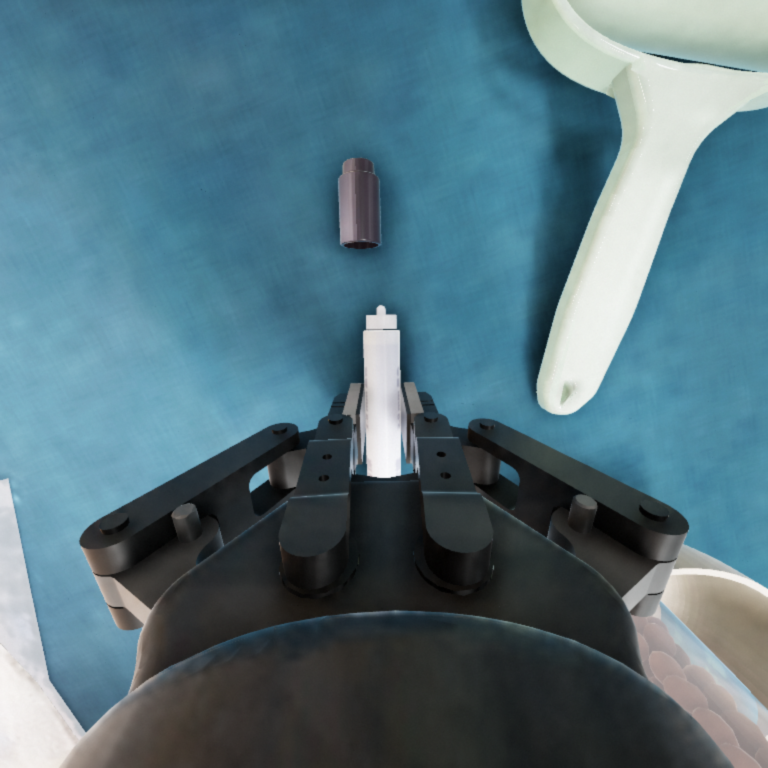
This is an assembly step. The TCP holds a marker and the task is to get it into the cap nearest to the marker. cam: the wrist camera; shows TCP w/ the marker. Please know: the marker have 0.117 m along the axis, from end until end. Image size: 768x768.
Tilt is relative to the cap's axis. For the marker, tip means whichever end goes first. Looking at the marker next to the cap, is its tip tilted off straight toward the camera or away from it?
Its tip is tilted off away from the camera.
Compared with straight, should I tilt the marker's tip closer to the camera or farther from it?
Closer to the camera.
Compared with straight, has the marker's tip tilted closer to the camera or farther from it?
Farther from the camera.
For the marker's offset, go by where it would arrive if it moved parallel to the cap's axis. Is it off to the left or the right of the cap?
right
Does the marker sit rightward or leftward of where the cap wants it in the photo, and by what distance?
Rightward, 8.2 mm
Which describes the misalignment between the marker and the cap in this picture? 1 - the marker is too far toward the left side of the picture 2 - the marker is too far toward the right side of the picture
2
